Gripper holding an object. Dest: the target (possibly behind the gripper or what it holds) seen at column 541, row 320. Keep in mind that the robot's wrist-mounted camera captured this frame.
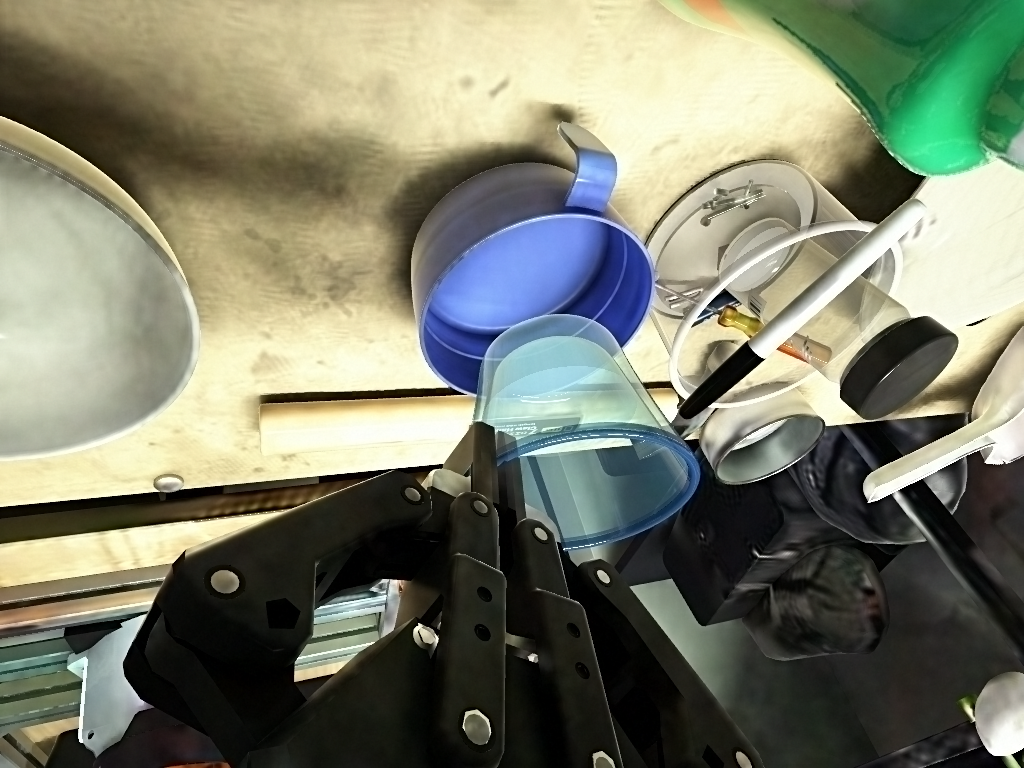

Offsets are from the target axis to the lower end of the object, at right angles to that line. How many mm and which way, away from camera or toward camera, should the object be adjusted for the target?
15.0 mm away from the camera.
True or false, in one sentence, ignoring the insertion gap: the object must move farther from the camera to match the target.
True, it must move farther from the camera.
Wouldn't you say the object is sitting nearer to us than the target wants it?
Yes
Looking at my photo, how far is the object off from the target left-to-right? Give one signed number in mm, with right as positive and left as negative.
-3.4 mm
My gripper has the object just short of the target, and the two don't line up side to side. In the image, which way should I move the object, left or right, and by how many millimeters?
Right, 3.4 mm
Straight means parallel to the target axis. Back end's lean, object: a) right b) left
b
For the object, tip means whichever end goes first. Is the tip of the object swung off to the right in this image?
Yes.
